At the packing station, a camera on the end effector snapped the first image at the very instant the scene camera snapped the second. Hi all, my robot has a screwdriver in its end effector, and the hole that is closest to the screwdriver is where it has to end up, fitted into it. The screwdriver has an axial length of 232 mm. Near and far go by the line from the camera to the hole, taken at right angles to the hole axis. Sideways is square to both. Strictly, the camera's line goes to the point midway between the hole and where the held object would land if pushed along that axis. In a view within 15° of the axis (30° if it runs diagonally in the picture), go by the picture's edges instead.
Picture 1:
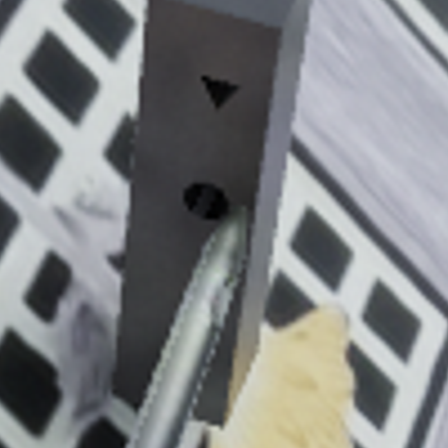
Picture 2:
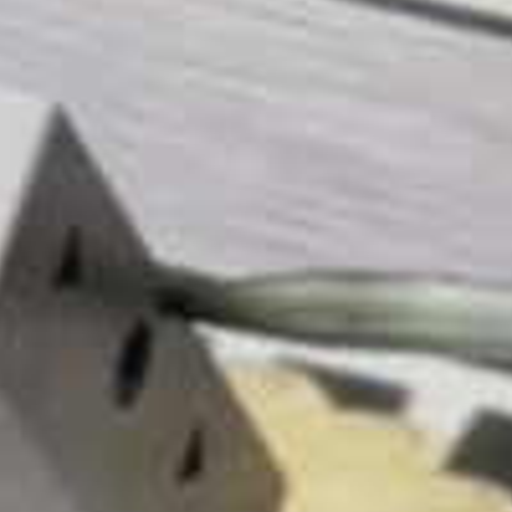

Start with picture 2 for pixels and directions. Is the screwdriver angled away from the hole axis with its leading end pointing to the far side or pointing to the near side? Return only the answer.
Far side
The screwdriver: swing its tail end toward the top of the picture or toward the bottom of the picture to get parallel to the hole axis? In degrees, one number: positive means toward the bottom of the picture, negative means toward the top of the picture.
9
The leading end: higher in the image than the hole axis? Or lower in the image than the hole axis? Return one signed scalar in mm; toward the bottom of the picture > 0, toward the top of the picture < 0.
-5.4
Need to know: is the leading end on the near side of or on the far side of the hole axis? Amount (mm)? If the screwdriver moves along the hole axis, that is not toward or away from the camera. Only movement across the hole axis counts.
Far side, 1.2 mm
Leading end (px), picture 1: (239, 211)
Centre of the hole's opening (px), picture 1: (206, 201)
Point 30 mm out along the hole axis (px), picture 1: (142, 329)
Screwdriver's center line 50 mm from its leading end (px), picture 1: (174, 373)
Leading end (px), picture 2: (162, 300)
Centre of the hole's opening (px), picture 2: (133, 364)
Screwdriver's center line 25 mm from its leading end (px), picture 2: (440, 316)
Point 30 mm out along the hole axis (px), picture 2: (488, 453)
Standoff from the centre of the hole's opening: 0.7 mm
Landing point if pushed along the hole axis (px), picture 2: (154, 298)
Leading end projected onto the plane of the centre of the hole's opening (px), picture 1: (241, 209)
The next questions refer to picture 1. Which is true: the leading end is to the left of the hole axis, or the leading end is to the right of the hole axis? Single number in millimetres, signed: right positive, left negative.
5.3
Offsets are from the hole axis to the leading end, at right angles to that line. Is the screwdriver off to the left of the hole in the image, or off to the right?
It's off to the right.
